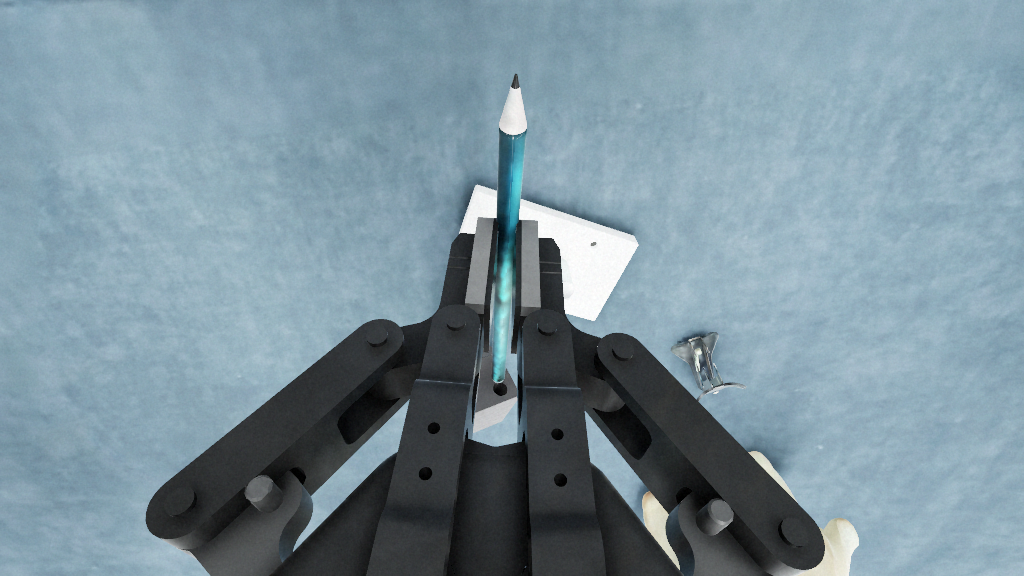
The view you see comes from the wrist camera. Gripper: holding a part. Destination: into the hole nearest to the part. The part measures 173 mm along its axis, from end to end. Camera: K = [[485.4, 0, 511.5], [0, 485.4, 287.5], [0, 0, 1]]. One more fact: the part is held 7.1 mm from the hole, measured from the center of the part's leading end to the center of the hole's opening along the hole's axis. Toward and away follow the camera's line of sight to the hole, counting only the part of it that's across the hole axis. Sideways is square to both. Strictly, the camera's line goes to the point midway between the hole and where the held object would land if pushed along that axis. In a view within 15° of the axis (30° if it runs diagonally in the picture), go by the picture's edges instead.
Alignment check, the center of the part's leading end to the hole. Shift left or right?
right
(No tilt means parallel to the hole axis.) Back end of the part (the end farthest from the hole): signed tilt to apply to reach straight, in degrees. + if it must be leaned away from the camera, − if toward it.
11°
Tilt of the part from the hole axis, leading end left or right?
right
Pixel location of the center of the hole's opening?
(500, 388)
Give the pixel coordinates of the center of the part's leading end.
(498, 377)
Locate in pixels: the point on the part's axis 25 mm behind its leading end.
(499, 357)
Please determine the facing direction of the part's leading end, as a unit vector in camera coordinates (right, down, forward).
[-0.05, 0.54, 0.84]
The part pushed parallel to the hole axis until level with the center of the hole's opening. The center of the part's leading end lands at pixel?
(494, 383)
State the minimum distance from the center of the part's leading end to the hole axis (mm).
4.1
